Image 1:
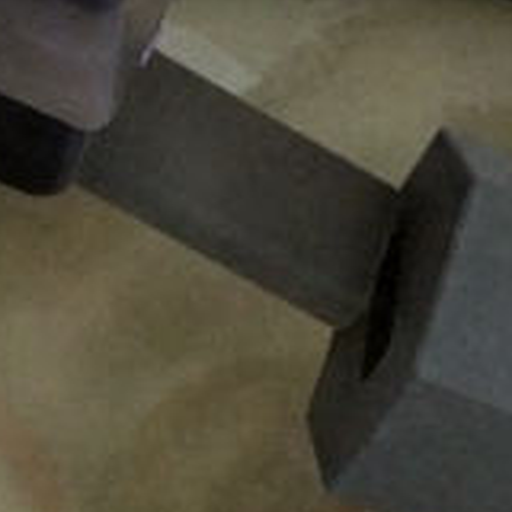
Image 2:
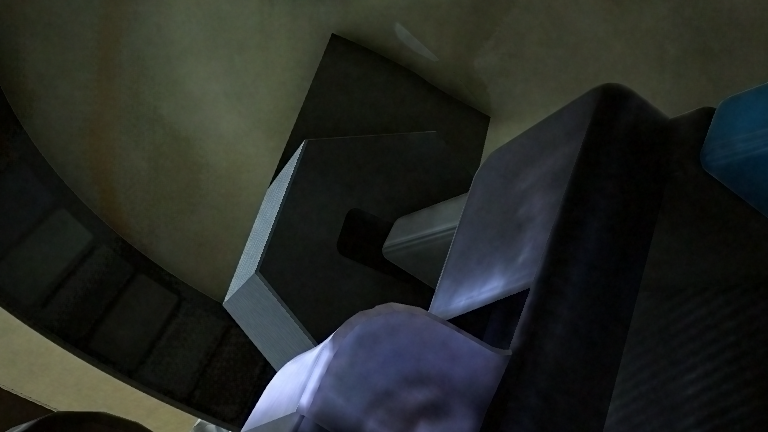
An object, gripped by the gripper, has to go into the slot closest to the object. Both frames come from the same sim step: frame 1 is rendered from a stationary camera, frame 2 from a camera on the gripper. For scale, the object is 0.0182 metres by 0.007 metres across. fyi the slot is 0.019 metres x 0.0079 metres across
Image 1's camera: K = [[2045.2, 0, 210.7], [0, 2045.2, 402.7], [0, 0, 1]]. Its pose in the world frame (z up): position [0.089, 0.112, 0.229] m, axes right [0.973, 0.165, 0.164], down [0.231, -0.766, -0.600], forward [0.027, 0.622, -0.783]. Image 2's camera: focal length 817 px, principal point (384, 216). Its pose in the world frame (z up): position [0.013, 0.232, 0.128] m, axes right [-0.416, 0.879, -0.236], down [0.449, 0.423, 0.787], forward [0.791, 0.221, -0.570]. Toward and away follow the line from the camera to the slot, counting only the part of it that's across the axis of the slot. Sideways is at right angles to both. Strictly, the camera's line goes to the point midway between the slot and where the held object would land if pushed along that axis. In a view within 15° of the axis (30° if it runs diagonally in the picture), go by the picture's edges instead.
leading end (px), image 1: (374, 262)
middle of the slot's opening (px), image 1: (383, 305)
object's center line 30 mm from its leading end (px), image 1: (140, 130)
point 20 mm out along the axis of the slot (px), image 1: (215, 239)
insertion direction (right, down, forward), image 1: [0.92, 0.35, 0.18]
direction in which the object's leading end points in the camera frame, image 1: [0.86, 0.47, 0.20]
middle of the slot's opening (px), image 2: (399, 252)
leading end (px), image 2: (435, 266)
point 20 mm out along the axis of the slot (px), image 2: (459, 214)
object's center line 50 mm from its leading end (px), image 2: (682, 212)
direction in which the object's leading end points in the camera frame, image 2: [-0.40, 0.16, 0.90]
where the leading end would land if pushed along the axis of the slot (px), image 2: (430, 268)
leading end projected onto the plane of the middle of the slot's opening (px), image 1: (389, 268)

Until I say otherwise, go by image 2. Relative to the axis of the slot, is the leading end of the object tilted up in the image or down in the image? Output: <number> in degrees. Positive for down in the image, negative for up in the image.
-8

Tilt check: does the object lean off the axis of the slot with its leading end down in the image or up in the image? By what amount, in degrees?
up, 8°

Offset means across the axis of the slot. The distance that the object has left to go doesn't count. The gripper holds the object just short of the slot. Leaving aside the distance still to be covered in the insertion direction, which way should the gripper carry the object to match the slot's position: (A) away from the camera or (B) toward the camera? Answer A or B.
B

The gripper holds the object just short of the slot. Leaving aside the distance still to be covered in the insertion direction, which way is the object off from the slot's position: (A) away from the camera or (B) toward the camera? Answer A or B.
A

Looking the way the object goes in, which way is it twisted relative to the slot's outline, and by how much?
Clockwise, 7°

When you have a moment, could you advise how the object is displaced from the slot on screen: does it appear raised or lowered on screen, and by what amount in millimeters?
Lowered, 4.4 mm

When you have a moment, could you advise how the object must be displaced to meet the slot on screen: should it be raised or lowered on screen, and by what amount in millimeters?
Raised, 4.4 mm
